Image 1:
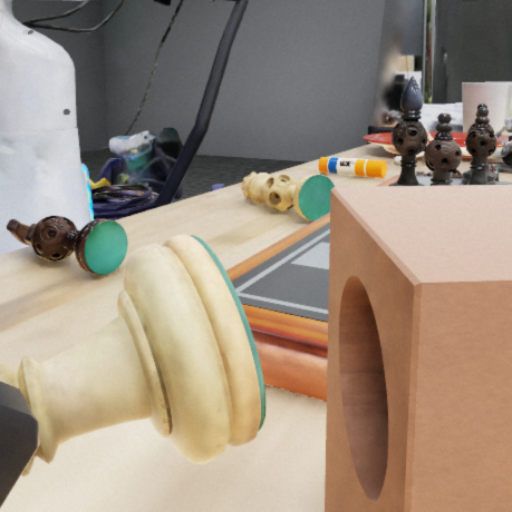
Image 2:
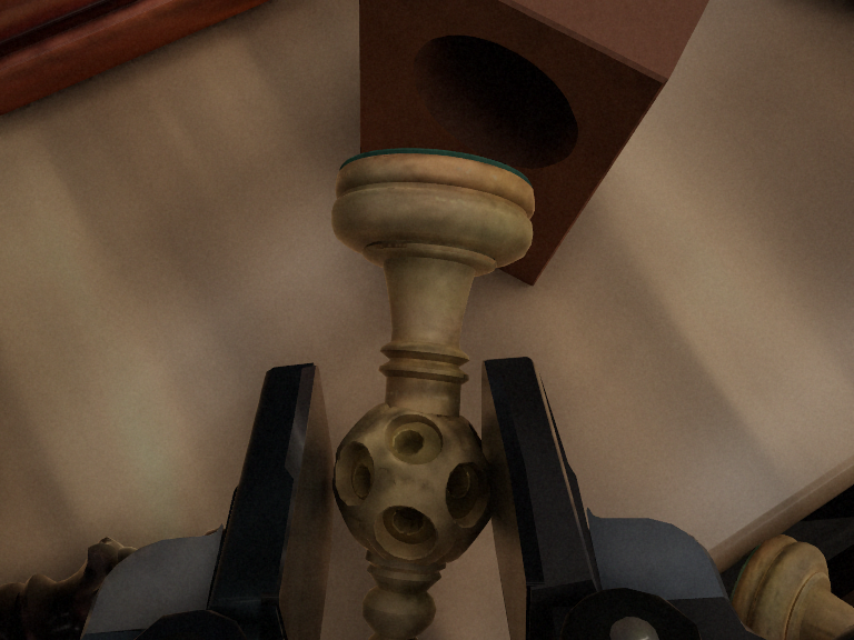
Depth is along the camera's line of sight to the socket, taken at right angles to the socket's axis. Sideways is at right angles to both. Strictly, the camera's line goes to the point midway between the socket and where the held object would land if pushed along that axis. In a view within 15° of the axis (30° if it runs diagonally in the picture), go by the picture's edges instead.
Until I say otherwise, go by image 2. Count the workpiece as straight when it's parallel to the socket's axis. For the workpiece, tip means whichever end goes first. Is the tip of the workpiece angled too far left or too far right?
Too far left
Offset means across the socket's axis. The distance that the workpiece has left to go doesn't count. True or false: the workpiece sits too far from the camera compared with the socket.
False
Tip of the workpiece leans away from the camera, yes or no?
No
